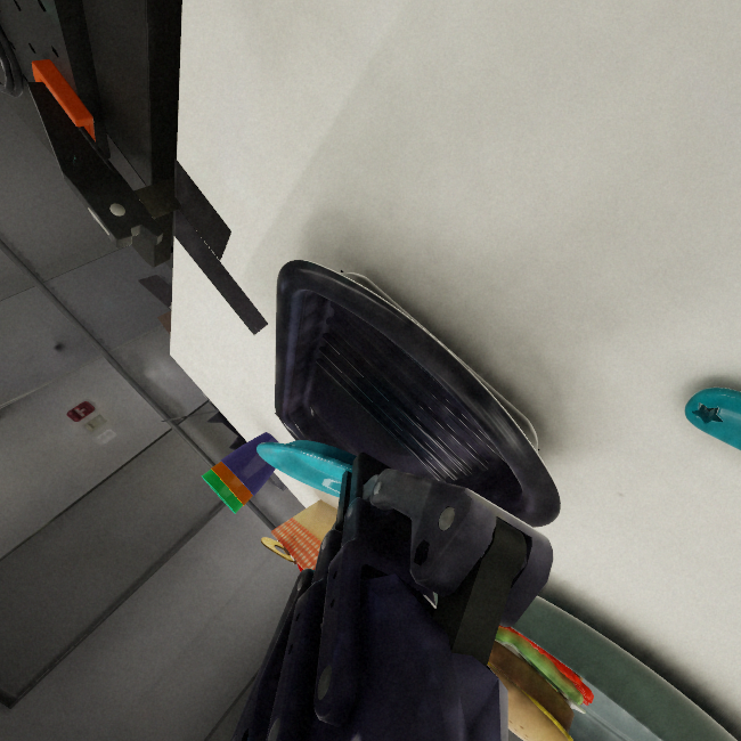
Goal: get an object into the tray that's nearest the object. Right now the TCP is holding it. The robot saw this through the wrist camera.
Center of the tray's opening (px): [354, 445]
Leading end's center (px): [339, 463]
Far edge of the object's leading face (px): [330, 473]
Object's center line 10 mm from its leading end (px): [332, 479]
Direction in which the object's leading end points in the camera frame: [0.32, -0.79, 0.52]
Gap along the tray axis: 14.7 mm
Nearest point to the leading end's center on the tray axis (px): [338, 462]
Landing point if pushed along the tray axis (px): [354, 446]
